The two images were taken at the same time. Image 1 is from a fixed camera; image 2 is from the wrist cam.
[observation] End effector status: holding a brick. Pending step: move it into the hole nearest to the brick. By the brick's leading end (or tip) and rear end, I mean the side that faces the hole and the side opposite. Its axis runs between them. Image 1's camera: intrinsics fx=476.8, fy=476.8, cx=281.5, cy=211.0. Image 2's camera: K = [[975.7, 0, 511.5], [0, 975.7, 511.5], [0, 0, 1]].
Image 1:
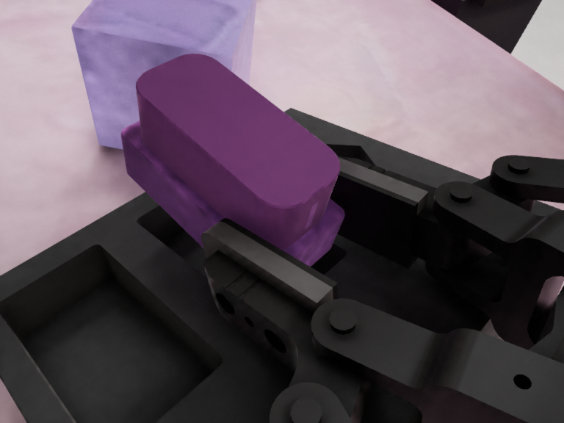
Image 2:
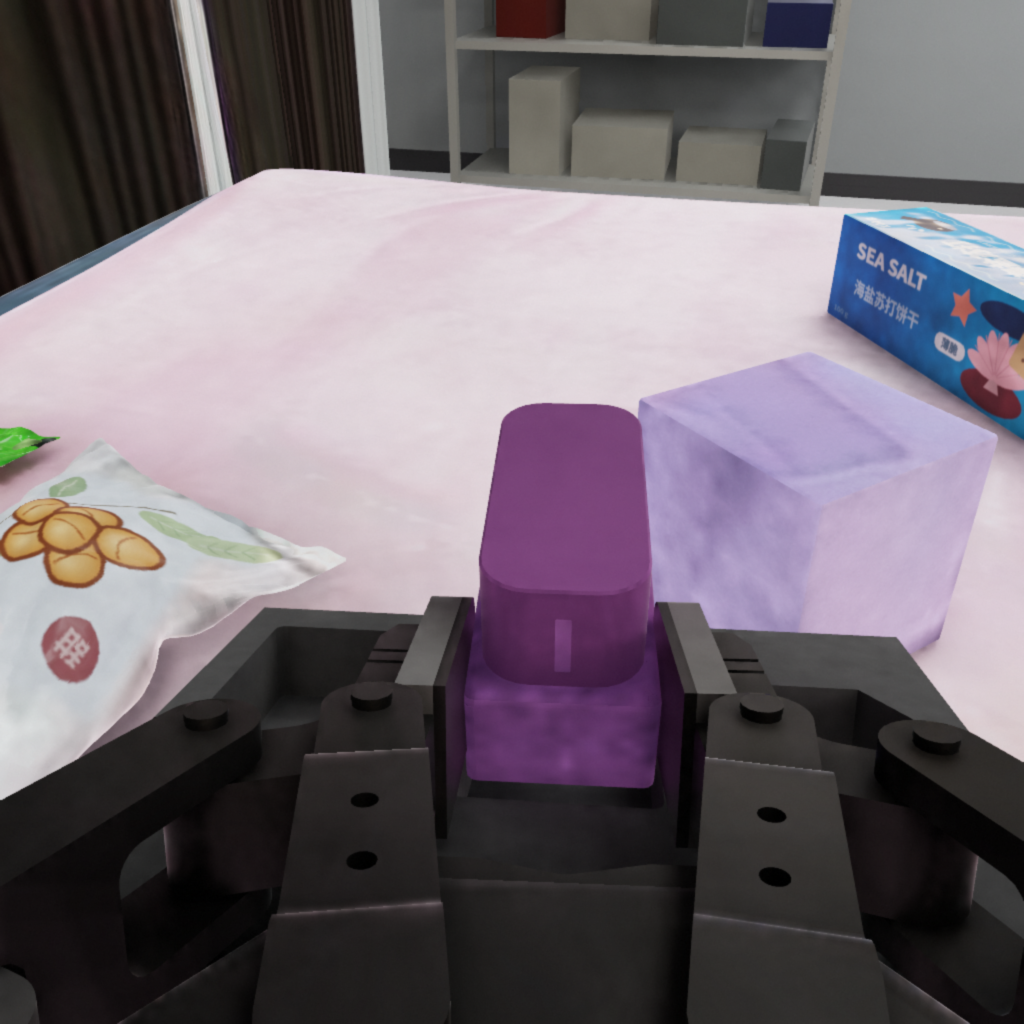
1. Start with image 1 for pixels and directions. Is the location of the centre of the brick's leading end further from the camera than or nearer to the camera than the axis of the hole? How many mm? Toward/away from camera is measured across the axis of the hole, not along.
0.6 mm further

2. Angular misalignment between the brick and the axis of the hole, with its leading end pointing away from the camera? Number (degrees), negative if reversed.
17

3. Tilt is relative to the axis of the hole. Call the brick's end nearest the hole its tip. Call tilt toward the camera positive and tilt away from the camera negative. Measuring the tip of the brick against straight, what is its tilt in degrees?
-17°

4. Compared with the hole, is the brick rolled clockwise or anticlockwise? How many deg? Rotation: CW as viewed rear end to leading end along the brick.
1 deg anticlockwise

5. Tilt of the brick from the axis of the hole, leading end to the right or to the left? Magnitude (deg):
11 deg left

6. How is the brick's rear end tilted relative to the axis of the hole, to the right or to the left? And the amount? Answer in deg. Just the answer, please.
11 deg right

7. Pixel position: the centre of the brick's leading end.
(227, 208)

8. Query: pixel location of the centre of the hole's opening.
(234, 235)

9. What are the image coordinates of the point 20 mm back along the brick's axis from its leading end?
(231, 165)

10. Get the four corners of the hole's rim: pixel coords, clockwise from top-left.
(134, 220), (211, 173), (349, 252), (267, 324)

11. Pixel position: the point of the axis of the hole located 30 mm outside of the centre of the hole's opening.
(216, 158)

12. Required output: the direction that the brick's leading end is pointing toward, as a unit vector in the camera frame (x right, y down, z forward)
[-0.15, 0.59, 0.80]

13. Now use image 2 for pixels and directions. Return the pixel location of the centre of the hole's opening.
(562, 706)

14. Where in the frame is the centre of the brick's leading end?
(564, 651)

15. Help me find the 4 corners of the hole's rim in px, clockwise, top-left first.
(492, 636), (648, 643), (665, 809), (441, 795)

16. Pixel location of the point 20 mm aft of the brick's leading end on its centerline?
(566, 564)

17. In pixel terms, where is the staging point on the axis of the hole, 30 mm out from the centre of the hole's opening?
(567, 553)

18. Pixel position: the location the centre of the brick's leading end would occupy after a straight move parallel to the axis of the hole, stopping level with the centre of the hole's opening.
(563, 705)

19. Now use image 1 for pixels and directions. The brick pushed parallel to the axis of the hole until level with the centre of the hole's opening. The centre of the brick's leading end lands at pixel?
(233, 234)

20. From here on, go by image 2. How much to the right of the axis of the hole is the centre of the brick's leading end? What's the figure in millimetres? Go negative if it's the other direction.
0.1
